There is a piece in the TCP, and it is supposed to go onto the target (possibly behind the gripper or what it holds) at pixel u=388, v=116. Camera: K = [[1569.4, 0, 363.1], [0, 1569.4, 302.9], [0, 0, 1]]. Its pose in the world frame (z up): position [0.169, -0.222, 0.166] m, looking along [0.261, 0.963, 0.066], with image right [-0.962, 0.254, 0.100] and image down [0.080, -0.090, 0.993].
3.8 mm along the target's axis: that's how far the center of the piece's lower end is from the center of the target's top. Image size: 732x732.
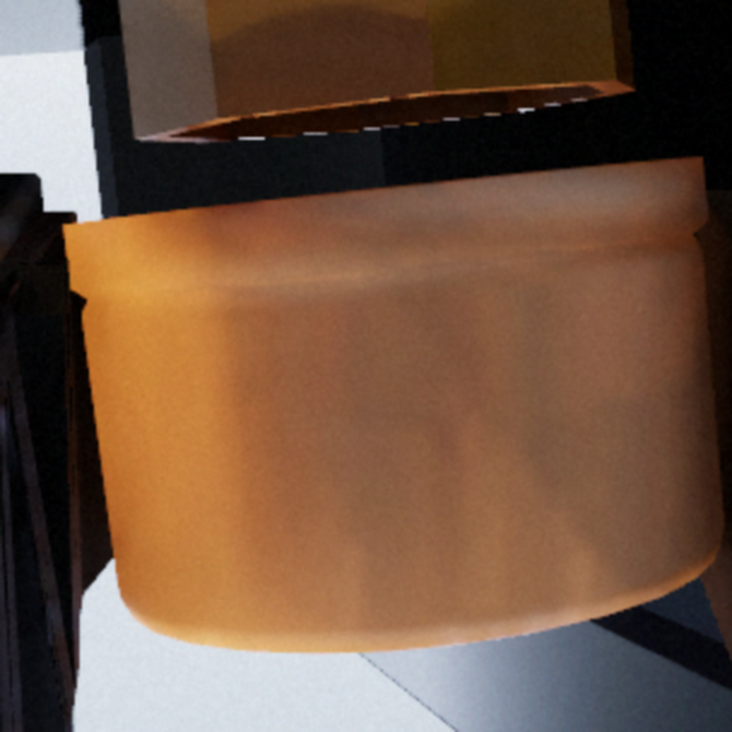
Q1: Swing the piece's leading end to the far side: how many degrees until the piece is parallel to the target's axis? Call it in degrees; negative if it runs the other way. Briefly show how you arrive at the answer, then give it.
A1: Leading end at x=381, y=192
10 mm back along its center line: x=402, y=393
If it were straight, that would be at x=401, y=393
The difference has a component of 0.2 px to the near side
At about 2.54 px/mm, that's 0.2 / 2.54 = 0.1 mm
Its back end leans asin(0.1 / 10) = 1° that way, so its leading end points to the far side
Answer: -1

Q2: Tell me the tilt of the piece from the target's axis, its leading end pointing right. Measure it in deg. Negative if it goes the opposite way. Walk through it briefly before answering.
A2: Leading end at x=381, y=192
10 mm back along its center line: x=402, y=393
If it were straight, that would be at x=401, y=393
The difference has a component of 1.2 px right
At about 20.21 px/mm, that's 1.2 / 20.21 = 0.1 mm
Its back end leans asin(0.1 / 10) = 1° that way, so its leading end points left
Answer: -1

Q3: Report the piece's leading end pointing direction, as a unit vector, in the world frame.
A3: [0.01, 0.01, -1.00]

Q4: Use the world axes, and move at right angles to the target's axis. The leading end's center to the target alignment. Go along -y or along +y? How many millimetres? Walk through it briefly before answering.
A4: Move right ≈ 0.7 mm, along [-0.97, 0.24, 0.00]
Move to the far side ≈ 2.8 mm, along [0.24, 0.97, 0.00]
y: 0.7 × 0.24 + 2.8 × 0.97 = 2.9 mm
Answer: 2.9 mm +y

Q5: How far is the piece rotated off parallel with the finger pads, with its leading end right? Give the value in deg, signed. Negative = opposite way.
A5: -6

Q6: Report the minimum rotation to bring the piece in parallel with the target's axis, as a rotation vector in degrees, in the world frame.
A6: [0, 0, 0]
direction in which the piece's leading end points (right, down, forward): [-0.11, -0.99, -0.06]
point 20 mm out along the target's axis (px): x=426, y=505
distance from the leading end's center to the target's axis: 2.9 mm
